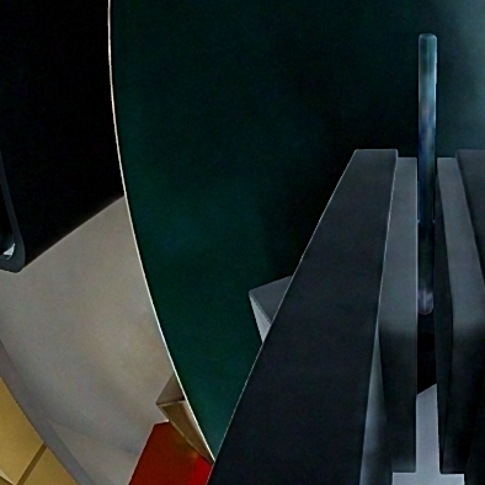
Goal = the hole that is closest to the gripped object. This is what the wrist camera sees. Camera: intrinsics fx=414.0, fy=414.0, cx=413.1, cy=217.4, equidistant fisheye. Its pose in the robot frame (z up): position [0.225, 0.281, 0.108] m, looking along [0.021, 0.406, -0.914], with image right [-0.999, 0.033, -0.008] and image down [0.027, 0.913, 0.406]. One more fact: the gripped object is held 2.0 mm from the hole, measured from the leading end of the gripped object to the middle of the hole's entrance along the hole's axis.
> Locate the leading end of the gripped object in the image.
[424, 309]

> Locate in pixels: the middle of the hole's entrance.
[425, 341]

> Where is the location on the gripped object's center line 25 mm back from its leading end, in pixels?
[426, 205]

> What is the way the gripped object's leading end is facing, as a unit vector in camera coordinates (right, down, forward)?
[0.01, 0.79, 0.61]

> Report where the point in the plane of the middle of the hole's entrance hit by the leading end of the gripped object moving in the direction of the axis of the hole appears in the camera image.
[424, 317]

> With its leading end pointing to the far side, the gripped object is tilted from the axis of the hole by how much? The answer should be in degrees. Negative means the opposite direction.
14

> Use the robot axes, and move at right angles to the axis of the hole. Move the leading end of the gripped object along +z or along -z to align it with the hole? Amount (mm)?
7.3 mm +z

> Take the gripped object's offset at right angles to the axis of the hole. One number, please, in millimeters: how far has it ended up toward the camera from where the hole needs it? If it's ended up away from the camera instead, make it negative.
-7.3 mm

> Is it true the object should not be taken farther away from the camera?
Yes

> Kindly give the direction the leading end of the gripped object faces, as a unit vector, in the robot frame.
[0.03, 0.97, -0.24]

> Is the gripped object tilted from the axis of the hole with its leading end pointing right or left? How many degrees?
1° left

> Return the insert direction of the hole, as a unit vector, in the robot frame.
[0.00, 1.00, 0.00]

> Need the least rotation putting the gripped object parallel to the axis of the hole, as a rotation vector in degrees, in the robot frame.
[14, 0, 1]

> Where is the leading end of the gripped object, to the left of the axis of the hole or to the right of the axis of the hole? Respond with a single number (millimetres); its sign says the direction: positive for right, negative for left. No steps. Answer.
0.0

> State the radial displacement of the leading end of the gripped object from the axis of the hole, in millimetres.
7.3
